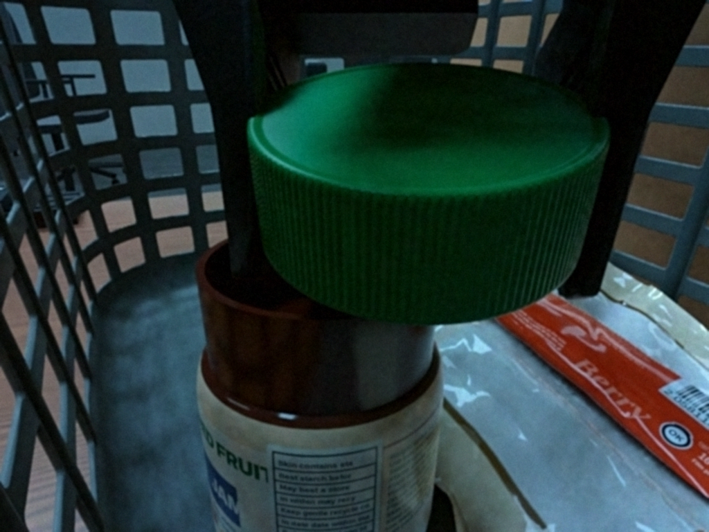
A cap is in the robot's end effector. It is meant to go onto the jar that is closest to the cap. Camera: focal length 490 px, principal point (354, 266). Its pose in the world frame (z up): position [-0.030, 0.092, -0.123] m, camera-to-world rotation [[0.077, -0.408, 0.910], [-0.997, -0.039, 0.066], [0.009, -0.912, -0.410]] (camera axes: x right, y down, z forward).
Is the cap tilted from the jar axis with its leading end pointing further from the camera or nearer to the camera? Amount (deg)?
13° further
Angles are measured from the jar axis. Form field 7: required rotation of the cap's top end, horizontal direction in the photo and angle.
Right, 2°
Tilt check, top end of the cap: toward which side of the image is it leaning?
Left
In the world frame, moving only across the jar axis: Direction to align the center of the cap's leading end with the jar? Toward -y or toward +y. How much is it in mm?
22 mm +y
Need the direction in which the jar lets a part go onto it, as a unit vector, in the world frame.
[0.00, 0.00, -1.00]
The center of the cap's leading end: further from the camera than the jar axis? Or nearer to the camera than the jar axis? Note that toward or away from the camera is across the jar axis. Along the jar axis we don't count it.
nearer
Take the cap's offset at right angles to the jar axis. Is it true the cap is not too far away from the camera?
Yes
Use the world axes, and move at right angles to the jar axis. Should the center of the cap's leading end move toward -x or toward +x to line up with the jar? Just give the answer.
+x
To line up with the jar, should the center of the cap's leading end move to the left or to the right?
left
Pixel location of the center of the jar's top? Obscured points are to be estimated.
(321, 258)
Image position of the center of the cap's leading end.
(416, 219)
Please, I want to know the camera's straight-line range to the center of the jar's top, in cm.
11.9 cm
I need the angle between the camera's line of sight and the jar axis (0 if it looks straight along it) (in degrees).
67
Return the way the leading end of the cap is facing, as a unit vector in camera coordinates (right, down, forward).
[0.03, 0.79, 0.61]
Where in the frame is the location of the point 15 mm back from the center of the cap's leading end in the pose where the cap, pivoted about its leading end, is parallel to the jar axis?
(420, 150)
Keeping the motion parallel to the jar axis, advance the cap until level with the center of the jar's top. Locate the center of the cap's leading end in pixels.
(412, 270)
